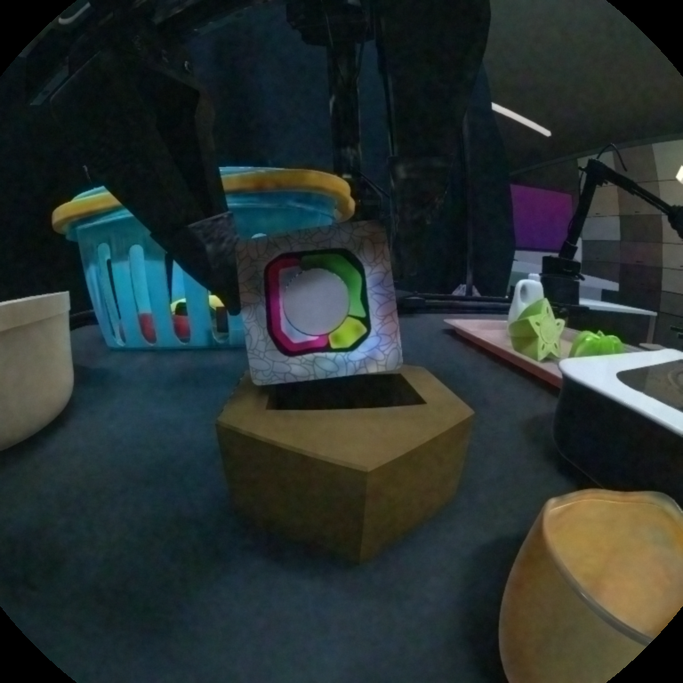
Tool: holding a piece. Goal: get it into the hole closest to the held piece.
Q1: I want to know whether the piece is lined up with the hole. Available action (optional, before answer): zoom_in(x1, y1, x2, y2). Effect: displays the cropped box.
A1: zoom_in(150, 90, 480, 420)
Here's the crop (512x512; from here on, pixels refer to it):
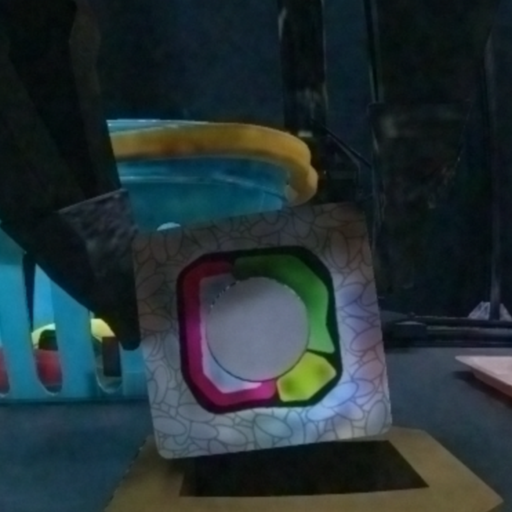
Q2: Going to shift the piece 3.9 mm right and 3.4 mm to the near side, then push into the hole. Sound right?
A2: Not yet. Tilt the piece's upper end 8° right and 9° to the near side, pivoting on its bottom. Turn it 7° counterclockwise, as seen from its upper end. Then make that move, and guide it straight in.
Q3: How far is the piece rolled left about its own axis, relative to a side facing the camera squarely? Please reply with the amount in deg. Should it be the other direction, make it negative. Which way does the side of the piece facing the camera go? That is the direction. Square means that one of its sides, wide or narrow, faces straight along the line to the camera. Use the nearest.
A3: 5
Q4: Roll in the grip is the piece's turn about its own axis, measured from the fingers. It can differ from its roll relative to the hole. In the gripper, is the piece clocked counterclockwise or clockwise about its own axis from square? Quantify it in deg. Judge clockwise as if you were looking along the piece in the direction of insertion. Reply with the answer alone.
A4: 8° counterclockwise
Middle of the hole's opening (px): (299, 465)
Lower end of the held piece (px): (277, 435)
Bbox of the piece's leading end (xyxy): [159, 414, 392, 460]
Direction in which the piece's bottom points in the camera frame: [0.13, 0.99, 0.08]
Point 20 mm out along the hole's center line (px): (302, 348)
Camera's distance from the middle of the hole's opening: 7.9 cm
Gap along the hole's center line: 4.1 mm
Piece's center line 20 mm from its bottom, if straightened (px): (278, 321)
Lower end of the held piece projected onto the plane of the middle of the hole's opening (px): (277, 457)
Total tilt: 12°
